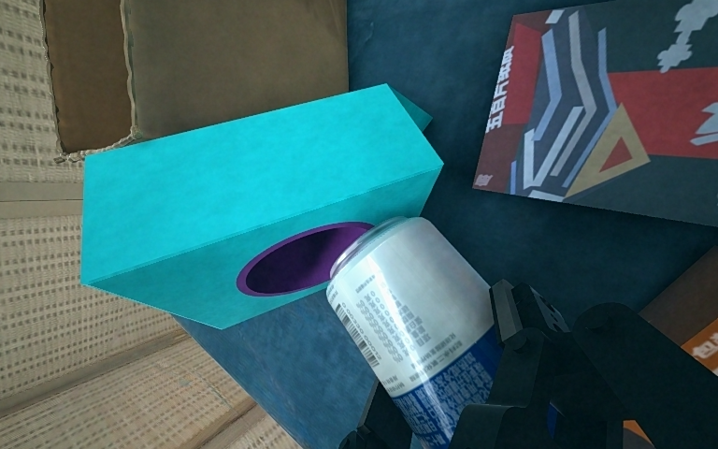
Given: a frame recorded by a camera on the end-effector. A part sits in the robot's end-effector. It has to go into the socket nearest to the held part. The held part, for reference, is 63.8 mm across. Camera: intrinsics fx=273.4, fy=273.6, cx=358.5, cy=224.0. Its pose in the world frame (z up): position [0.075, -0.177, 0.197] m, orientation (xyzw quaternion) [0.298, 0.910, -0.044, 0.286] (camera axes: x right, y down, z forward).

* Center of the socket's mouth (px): (314, 263)
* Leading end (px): (368, 247)
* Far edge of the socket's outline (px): (326, 279)
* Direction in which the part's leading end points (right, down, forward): [-0.58, -0.73, 0.35]
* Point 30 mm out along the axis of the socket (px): (334, 317)
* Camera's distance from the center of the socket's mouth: 14.9 cm
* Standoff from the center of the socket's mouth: 6 mm
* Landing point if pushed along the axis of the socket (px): (364, 238)
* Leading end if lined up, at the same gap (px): (318, 273)
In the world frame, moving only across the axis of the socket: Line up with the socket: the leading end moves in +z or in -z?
+z
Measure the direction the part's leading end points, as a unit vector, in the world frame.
[0.14, -0.99, -0.04]
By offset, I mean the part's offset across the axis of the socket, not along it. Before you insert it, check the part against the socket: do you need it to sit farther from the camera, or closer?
Farther
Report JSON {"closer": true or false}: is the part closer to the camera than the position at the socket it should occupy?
{"closer": true}
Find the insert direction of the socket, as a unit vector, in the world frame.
[0.00, -0.98, -0.21]
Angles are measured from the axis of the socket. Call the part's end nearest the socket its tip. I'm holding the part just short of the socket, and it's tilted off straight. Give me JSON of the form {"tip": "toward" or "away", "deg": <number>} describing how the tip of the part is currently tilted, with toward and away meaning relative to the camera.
{"tip": "toward", "deg": 2}
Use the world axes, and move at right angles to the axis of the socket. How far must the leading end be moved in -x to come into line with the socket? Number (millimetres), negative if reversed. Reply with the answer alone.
-26
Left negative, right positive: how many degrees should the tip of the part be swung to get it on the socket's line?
12°
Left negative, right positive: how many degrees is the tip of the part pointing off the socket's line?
-12°
